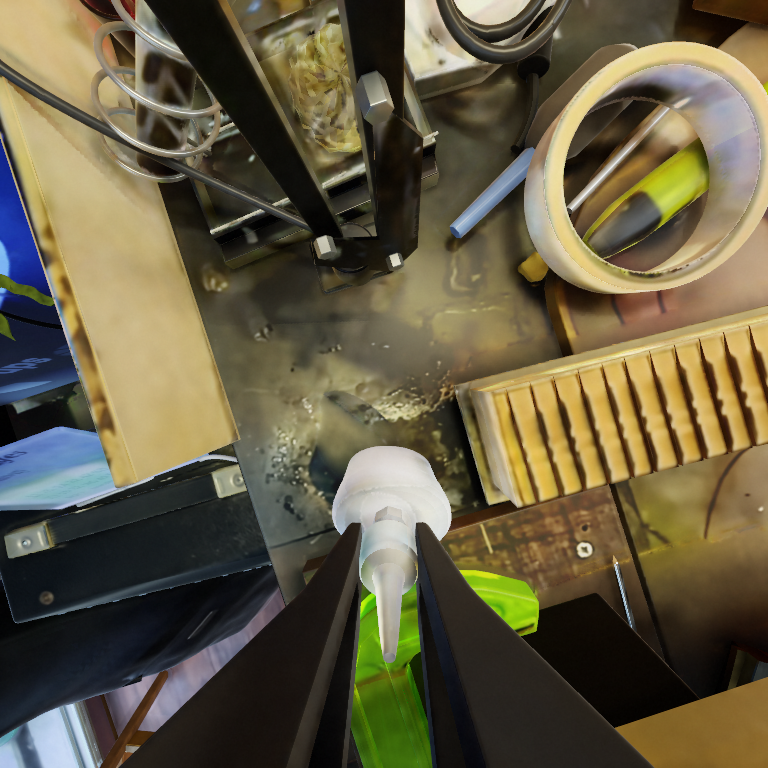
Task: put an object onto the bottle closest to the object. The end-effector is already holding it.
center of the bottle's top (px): (390, 532)
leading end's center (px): (388, 545)
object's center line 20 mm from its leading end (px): (388, 598)
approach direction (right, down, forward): [0.02, -0.02, 1.00]
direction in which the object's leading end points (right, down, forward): [0.01, -0.19, 0.98]
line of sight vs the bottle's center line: 23°
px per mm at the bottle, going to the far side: 3.0
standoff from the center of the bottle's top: 15.5 mm
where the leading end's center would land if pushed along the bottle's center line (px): (388, 524)
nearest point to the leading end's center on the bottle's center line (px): (390, 555)
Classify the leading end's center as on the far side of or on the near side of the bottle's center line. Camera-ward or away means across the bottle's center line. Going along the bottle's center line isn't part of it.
near side
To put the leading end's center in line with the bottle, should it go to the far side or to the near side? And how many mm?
2.7 mm to the far side
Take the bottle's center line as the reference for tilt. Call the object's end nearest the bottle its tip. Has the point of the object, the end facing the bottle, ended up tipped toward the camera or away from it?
Toward the camera
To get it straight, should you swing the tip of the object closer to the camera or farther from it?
farther
